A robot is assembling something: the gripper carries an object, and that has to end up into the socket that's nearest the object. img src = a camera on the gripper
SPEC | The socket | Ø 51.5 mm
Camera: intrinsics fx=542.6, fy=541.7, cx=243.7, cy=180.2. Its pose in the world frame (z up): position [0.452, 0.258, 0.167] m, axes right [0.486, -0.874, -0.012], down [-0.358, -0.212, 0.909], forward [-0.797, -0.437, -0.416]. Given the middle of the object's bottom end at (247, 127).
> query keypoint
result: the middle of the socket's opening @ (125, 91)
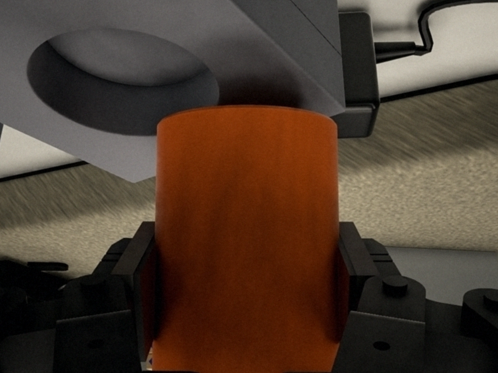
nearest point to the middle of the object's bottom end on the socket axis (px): (121, 126)
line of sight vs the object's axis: 77 degrees
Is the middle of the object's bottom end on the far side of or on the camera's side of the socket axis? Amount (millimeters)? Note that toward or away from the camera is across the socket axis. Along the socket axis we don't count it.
4.7 mm to the camera's side
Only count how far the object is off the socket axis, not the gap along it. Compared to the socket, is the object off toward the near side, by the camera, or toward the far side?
Toward the near side, 4.7 mm.
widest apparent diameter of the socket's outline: 193 px
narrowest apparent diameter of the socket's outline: 104 px
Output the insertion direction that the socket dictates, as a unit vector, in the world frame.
[0.00, 0.00, -1.00]
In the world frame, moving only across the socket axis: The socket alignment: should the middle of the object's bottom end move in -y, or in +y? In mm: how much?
29.9 mm +y
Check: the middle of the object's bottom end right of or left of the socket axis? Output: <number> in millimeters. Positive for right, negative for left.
+33.9
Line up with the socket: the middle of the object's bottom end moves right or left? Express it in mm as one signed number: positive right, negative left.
-33.9
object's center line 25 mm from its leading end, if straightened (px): (246, 212)
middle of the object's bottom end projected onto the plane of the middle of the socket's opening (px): (247, 92)
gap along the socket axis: 11.4 mm
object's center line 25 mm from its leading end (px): (246, 219)
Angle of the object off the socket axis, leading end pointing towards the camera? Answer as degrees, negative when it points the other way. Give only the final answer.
+17
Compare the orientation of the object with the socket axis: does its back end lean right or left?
right
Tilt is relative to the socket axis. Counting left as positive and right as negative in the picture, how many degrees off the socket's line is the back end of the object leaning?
-3°
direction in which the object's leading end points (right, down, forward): [0.00, -0.99, 0.12]
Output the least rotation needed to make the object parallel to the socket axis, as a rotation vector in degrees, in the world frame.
[-9, 15, 0]
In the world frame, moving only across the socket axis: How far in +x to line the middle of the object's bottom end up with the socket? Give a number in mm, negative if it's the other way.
-16.8
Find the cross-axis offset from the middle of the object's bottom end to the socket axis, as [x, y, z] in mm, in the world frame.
[-16.8, 29.9, 0.0]
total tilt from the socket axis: 18 degrees
